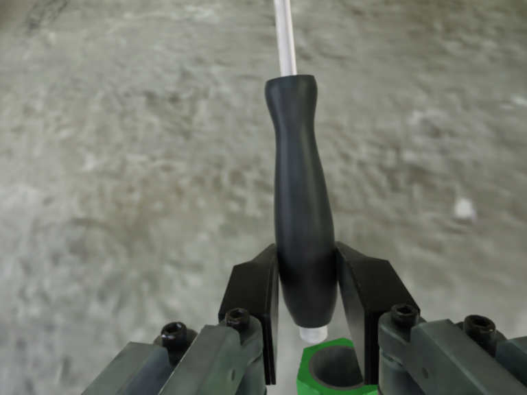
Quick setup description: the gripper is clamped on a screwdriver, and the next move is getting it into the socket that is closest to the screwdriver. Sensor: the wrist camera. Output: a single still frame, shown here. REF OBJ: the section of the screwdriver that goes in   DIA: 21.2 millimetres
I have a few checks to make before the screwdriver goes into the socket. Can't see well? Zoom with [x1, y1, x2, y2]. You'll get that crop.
[140, 95, 440, 395]
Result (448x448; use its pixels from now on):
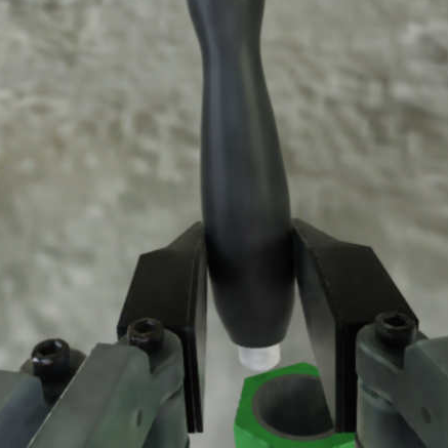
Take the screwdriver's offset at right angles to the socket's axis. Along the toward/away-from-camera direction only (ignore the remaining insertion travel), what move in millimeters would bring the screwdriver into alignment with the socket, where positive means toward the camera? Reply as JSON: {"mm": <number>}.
{"mm": -1.7}
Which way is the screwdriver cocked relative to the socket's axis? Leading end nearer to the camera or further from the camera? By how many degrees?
Nearer, 3 degrees
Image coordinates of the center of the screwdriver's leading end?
[260, 360]
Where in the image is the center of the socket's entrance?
[300, 404]
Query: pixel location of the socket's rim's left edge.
[257, 405]
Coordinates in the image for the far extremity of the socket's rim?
[296, 377]
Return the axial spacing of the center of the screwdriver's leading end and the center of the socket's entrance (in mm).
14.7 mm
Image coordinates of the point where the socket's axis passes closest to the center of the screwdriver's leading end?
[296, 355]
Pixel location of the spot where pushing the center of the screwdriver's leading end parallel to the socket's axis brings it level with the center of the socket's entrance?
[264, 409]
